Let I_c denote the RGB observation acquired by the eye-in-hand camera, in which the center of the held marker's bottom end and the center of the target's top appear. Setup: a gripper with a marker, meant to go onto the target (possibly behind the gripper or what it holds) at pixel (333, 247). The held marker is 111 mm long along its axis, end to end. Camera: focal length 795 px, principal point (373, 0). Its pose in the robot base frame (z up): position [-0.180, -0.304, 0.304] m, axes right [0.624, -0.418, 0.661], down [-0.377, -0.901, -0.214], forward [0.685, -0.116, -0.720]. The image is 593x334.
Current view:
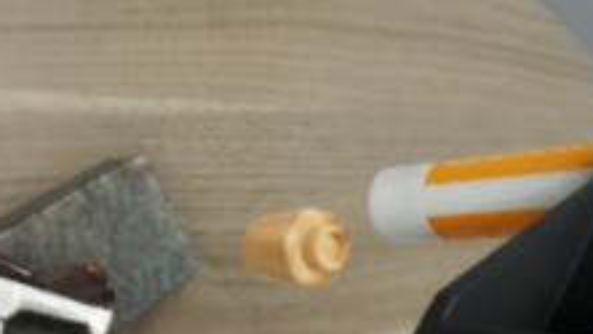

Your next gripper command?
Swing the marker's rear end 2° toward the bottom of the picture and 8° to the near side, pivoting on its leading end. Shift the marker 9.6 mm toward the bottom of the picture and 8.3 mm to the near side. Then slide it straight on.
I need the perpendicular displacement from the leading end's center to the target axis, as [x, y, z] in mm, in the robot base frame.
[-12.2, -3.6, 0.0]
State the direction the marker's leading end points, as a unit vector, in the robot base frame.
[-0.14, 0.04, -0.99]
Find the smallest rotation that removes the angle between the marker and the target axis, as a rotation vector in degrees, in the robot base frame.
[-3, -8, 0]
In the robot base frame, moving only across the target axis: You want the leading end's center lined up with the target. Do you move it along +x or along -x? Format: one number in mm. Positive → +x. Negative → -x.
-12.2
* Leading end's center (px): (391, 205)
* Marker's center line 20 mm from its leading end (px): (459, 199)
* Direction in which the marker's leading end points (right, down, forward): [-0.76, 0.23, 0.61]
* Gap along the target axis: 11.8 mm
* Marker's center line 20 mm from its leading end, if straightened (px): (451, 203)
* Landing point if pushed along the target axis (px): (359, 206)
